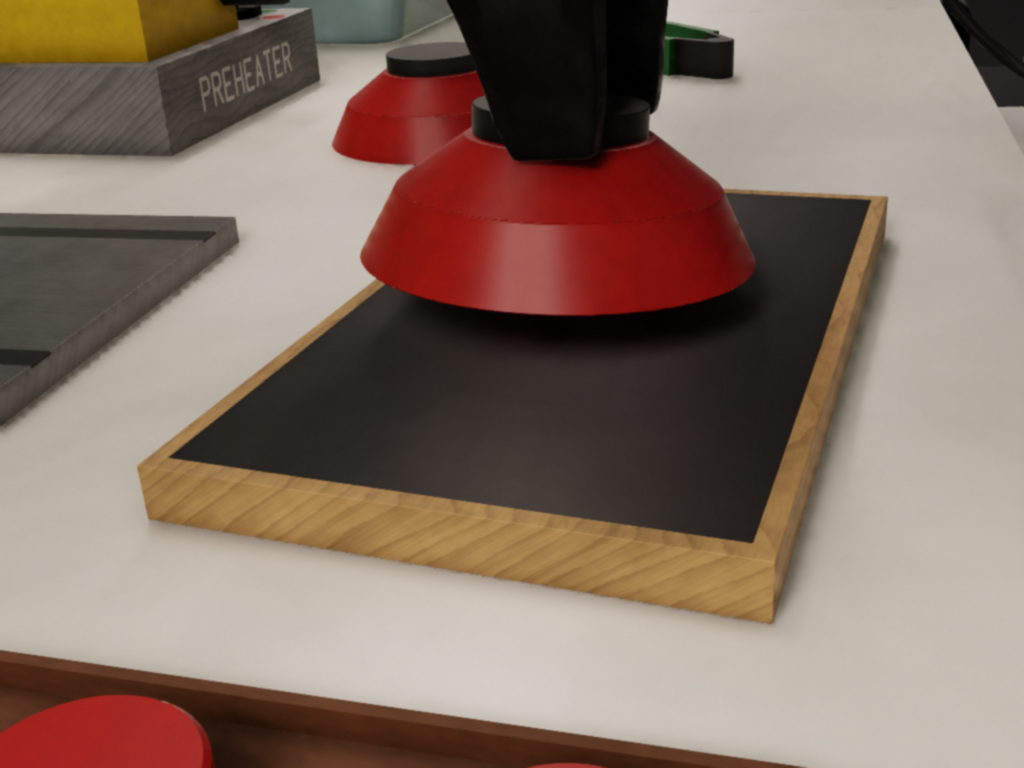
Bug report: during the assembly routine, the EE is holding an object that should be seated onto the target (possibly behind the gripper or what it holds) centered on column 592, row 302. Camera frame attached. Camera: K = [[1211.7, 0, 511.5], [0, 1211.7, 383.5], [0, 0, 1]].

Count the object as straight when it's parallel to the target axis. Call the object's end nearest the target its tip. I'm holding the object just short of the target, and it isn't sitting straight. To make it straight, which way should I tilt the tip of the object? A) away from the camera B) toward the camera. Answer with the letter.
A

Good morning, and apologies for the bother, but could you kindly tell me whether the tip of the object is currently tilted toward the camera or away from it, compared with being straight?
Toward

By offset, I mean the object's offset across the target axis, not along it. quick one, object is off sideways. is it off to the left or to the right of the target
to the left

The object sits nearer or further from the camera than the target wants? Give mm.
Nearer, 6.2 mm.

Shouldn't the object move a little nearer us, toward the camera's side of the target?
No

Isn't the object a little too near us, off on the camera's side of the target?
Yes

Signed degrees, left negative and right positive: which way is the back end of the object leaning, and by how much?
+3.7°
